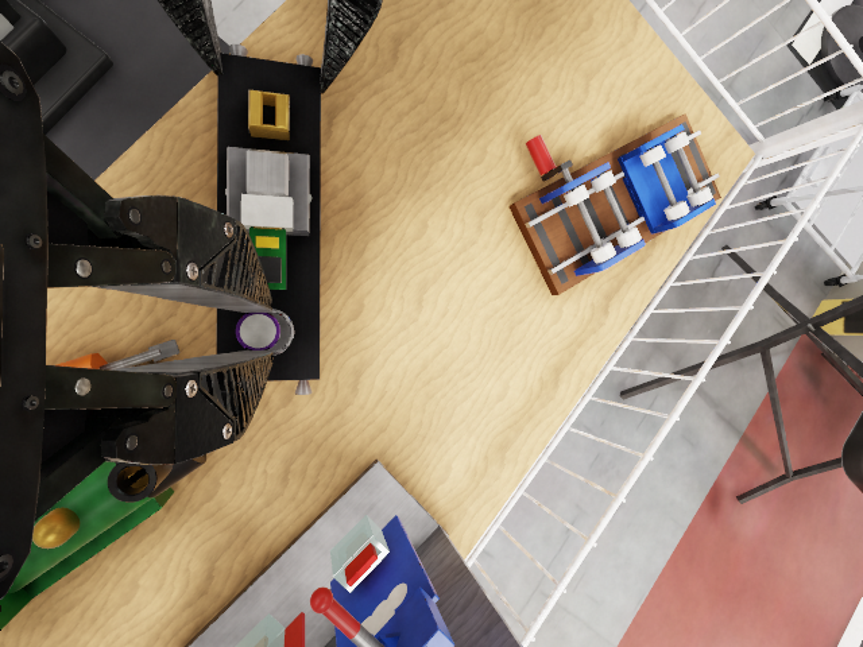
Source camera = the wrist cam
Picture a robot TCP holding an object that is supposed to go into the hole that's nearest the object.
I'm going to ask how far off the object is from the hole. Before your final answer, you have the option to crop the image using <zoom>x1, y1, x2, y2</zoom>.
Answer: <zoom>210, 280, 350, 420</zoom>
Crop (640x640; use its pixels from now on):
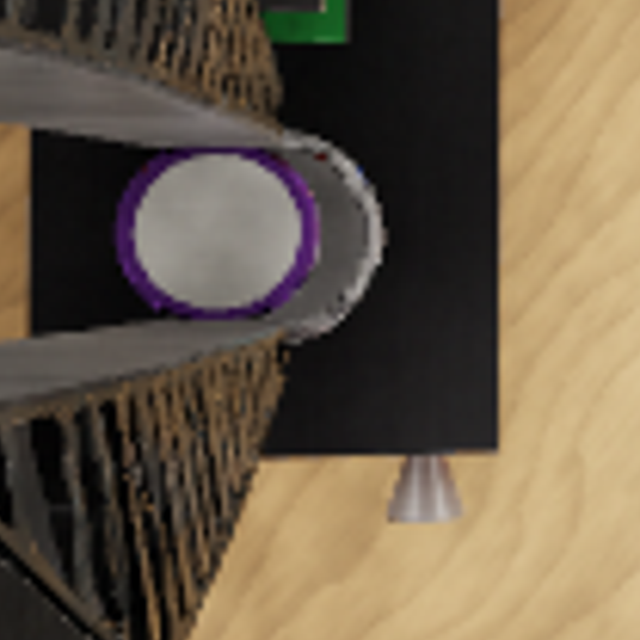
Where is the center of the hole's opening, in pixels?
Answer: x=266, y=236
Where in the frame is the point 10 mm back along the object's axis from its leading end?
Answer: x=217, y=231
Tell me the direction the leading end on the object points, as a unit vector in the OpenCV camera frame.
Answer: [-0.30, 0.03, 0.95]
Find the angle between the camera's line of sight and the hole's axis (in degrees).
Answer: 4.3 degrees
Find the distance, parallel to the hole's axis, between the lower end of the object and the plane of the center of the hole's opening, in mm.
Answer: Can't tell exactly from nearly end-on: probably 1 to 25 mm. A look from the side would settle it.
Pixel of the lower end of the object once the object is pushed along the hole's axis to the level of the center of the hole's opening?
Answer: x=235, y=231
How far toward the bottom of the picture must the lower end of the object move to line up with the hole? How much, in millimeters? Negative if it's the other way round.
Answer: 0.6
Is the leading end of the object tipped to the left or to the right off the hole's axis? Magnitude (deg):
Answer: left, 1.9 degrees
